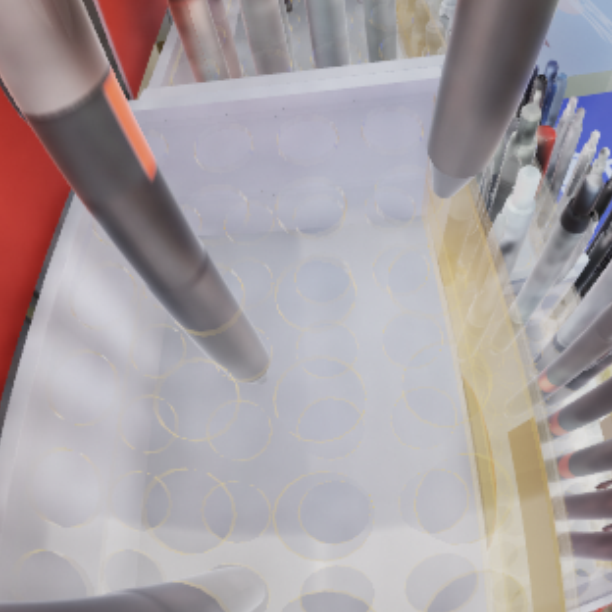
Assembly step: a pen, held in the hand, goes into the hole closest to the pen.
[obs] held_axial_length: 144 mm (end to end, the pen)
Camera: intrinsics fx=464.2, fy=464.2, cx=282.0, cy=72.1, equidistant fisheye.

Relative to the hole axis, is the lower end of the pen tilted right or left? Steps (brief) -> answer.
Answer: Lower end at (442, 191)
30 mm back along its center line: (486, 71)
If it were straight, that would be at (466, 43)
The difference has a component of 19.6 px right
At about 7.8 px/mm, that's 19.6 / 7.8 = 2.5 mm
Its back end leans asin(2.5 / 30) = 5° that way, so its lower end points left
Final answer: left
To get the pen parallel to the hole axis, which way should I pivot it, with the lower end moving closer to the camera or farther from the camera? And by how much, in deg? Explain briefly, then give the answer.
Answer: Lower end at (442, 191)
30 mm back along its center line: (486, 71)
If it were straight, that would be at (466, 43)
The difference has a component of 22.0 px closer to the camera
At about 4.59 px/mm, that's 22.0 / 4.59 = 4.8 mm
Its back end leans asin(4.8 / 30) = 9° that way, so its lower end points farther from the camera
Final answer: closer, 9°
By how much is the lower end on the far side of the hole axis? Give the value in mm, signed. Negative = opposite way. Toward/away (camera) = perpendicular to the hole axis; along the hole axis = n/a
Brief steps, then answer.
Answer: Lower end at (442, 191), hole at (409, 192)
Gap along the axis ≈ 2.5 mm
Pushed straight in, it lands at (441, 199)
Its miss has a component of 2.9 px closer to the camera
Scale that way ≈ 4.46 px/mm
Offset = 2.9 / 4.46 = 0.7 mm
Final answer: -0.7
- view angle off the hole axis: 38°
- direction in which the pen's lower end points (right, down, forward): [0.09, 0.68, 0.73]
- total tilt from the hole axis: 10°
